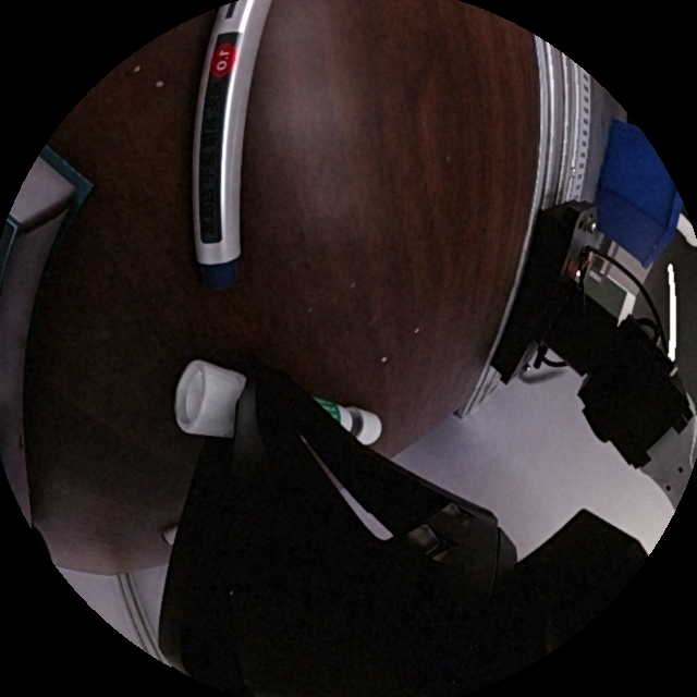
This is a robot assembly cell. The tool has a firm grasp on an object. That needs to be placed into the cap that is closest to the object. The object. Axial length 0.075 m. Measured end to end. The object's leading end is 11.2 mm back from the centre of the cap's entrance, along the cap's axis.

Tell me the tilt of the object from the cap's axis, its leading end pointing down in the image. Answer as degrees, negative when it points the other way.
-3
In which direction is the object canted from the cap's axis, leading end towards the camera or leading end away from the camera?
away
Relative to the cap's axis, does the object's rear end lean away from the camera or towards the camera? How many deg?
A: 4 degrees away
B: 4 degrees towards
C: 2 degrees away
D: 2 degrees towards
B
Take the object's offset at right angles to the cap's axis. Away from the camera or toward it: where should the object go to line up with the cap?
Away from it
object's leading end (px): (339, 422)
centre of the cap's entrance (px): (347, 424)
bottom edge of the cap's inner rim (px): (343, 440)
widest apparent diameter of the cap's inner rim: 32 px
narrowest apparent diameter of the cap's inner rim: 27 px
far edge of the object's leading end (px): (326, 419)
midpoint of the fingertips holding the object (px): (250, 393)
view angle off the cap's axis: 33 degrees
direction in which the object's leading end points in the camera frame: [0.47, 0.31, 0.82]
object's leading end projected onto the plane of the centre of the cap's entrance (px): (351, 425)
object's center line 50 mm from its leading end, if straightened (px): (254, 401)
